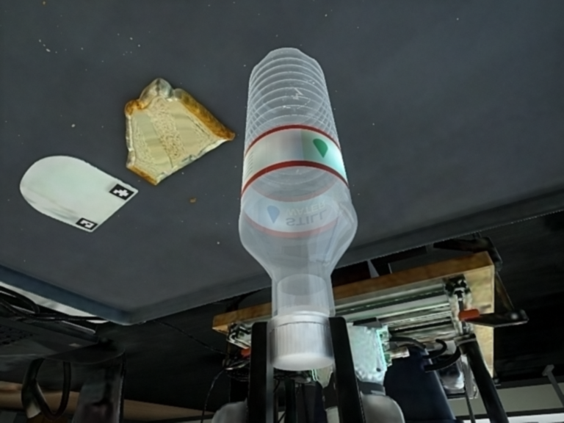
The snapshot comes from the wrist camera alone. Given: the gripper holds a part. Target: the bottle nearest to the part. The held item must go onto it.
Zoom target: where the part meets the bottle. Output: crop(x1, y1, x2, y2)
crop(230, 290, 340, 400)
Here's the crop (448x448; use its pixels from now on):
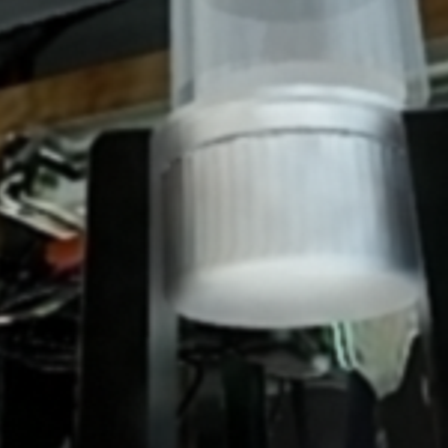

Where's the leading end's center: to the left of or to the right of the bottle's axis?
Left

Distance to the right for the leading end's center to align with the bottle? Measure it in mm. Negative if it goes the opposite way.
+1.8

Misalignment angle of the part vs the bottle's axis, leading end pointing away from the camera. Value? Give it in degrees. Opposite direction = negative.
-1

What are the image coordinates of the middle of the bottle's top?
[300, 102]

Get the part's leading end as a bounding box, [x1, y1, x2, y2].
[152, 80, 416, 169]

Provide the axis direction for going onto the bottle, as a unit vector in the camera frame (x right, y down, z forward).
[-0.03, -0.78, 0.63]

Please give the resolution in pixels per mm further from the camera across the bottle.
3.5

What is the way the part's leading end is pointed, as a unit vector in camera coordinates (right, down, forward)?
[-0.03, -0.79, 0.61]

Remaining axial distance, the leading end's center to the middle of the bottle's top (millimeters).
2.5 mm

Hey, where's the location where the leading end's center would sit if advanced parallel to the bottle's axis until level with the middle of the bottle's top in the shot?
[282, 103]
